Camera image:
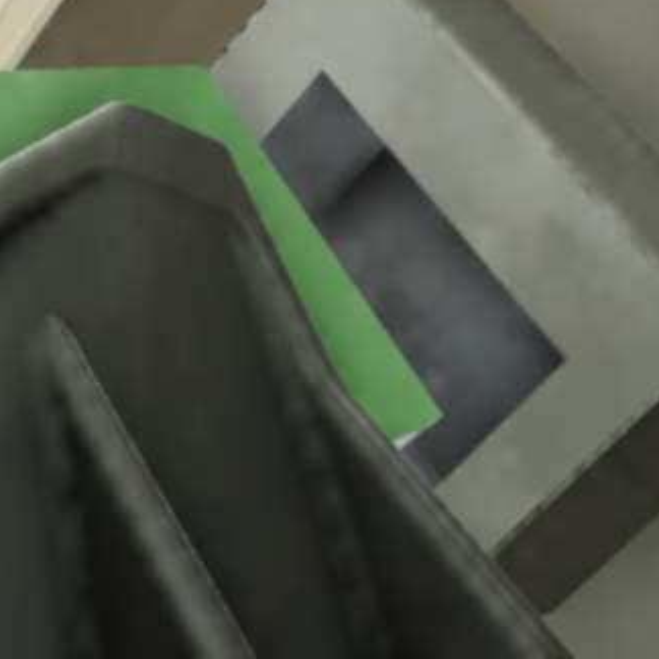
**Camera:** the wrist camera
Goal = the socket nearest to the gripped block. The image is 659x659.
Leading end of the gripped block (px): x=227, y=312
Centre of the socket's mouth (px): x=346, y=298
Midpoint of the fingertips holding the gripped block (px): x=58, y=233
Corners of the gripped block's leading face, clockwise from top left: x=204, y=64, x=444, y=415, x=249, y=563, x=47, y=226
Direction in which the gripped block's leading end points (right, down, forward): [0.55, -0.02, 0.83]
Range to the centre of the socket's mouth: 14.4 cm
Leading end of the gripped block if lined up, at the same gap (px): x=252, y=290
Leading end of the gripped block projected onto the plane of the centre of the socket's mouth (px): x=322, y=318
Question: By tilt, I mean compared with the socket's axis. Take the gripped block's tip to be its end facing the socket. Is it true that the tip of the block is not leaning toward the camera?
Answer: Yes
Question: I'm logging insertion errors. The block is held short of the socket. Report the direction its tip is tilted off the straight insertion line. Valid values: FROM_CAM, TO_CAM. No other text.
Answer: FROM_CAM
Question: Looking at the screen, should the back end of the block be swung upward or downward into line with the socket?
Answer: upward
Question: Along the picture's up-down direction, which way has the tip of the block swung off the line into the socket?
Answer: Upward
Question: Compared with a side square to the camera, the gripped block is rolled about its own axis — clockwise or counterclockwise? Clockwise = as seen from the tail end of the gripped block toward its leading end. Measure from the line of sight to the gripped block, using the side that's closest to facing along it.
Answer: Counterclockwise
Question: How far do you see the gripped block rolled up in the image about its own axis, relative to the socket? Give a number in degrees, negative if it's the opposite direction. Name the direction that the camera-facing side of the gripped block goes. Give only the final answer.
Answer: -8.4
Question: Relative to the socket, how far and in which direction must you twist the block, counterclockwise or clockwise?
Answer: Twist it 8.4° counterclockwise.
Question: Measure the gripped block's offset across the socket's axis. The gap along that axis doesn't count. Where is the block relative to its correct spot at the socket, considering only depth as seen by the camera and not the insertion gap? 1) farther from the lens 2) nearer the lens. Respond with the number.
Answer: 1
